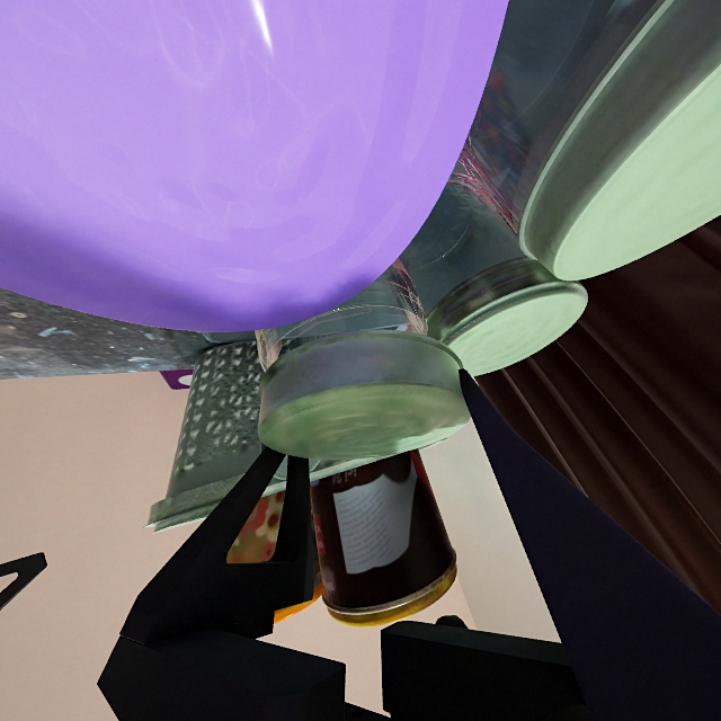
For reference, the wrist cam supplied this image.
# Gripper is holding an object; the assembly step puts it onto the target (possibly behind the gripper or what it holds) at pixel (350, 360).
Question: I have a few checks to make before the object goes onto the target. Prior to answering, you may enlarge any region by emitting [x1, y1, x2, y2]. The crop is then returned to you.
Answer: [170, 170, 470, 470]
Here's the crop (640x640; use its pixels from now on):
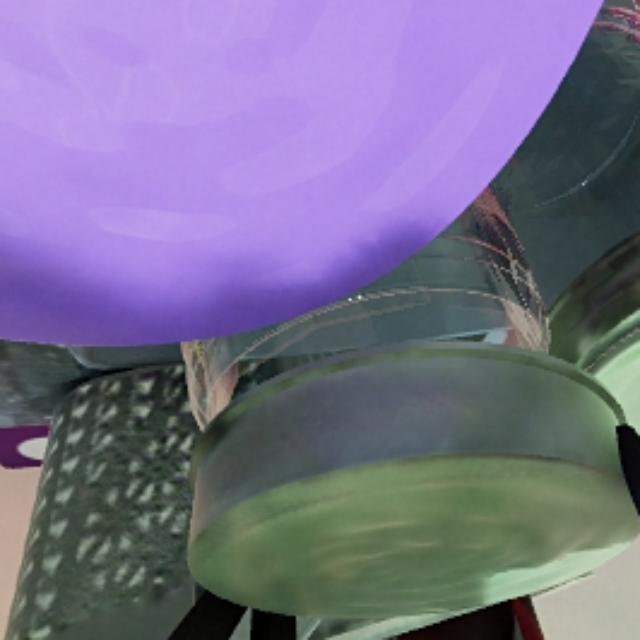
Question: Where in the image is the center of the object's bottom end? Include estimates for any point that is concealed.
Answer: x=413, y=485
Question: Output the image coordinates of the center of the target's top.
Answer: x=384, y=406
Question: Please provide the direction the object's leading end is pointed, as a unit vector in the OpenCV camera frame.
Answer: [-0.10, -0.80, 0.59]
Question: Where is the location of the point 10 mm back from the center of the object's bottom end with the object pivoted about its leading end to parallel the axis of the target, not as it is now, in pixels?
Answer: x=424, y=526
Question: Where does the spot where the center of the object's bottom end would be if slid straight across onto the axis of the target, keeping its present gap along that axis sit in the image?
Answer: x=406, y=487
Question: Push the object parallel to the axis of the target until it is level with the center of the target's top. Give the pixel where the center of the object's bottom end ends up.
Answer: x=390, y=404
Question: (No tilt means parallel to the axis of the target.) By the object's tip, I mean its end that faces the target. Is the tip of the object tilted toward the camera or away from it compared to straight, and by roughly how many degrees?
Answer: Away from the camera, 11°
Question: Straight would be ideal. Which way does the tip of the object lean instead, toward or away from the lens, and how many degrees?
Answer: Away from the lens, 11°
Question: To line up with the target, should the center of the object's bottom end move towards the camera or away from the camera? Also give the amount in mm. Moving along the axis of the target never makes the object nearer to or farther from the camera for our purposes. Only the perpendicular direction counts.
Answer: 0.5 mm away
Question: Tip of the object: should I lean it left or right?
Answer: Left.
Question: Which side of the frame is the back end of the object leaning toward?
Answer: Left
